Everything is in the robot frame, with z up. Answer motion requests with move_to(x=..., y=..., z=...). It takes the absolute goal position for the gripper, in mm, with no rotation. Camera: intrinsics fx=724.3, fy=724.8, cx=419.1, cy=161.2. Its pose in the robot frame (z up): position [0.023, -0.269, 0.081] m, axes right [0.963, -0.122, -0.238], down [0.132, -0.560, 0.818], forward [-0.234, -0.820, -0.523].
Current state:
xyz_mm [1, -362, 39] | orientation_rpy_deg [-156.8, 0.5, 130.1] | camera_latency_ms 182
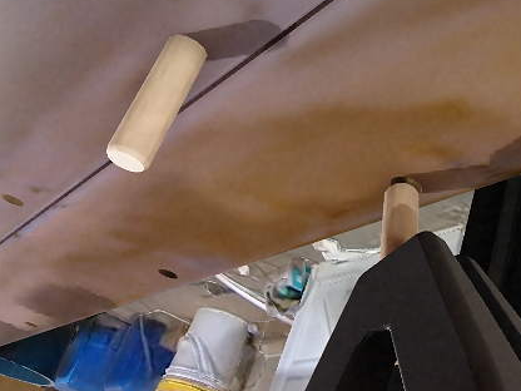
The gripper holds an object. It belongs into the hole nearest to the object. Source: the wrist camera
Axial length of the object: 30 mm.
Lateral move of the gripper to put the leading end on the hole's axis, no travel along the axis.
move_to(x=1, y=-362, z=39)
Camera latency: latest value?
182 ms
